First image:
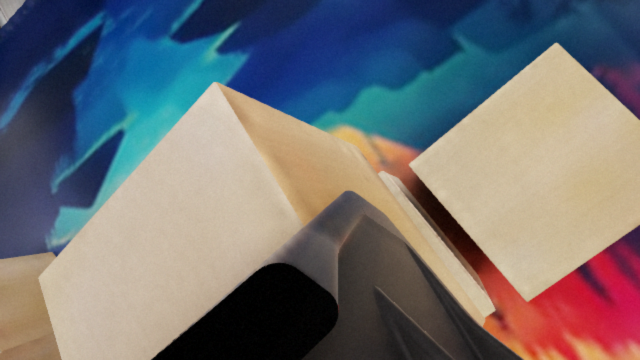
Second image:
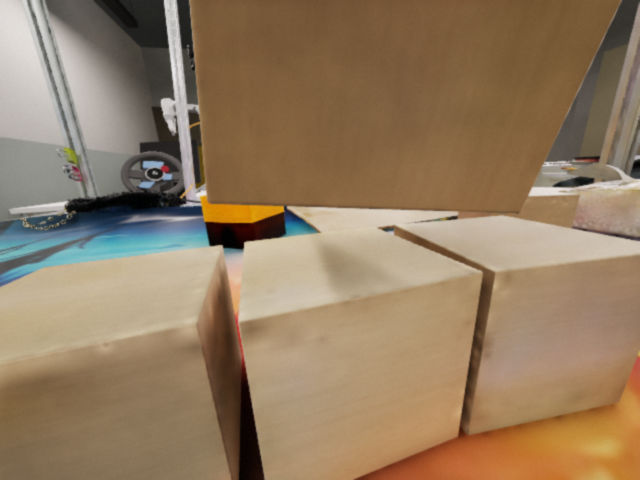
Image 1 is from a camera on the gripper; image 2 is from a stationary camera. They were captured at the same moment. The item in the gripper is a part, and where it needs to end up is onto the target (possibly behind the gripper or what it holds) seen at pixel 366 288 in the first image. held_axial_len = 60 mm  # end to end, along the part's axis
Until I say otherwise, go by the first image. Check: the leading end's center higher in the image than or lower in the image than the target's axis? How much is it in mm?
Higher, 6.7 mm

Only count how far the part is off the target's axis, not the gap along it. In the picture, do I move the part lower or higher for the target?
Move it lower in the picture.

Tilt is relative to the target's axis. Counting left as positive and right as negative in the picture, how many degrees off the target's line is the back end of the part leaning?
12°

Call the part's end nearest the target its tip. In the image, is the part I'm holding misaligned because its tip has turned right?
Yes

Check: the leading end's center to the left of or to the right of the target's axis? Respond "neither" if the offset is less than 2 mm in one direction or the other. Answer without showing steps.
Left

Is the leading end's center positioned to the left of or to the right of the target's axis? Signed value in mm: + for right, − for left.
-4.6

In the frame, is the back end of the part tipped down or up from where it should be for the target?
up

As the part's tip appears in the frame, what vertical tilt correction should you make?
Tip tilted up

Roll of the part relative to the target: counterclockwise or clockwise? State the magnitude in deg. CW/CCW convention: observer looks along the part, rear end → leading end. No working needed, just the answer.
Clockwise, 1°

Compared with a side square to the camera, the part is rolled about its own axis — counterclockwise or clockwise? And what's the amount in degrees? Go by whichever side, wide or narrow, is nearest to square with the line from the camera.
Counterclockwise, 18°
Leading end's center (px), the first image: [336, 283]
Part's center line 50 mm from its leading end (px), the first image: [214, 318]
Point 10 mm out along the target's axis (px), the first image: [361, 295]
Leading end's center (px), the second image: [340, 177]
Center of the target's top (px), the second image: [335, 253]
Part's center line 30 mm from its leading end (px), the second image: [360, 40]
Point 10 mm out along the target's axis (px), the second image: [334, 223]
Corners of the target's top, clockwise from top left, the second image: [243, 241], [373, 225], [486, 271], [236, 322]
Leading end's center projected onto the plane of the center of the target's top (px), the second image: [342, 261]
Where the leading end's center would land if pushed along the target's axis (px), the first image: [353, 268]
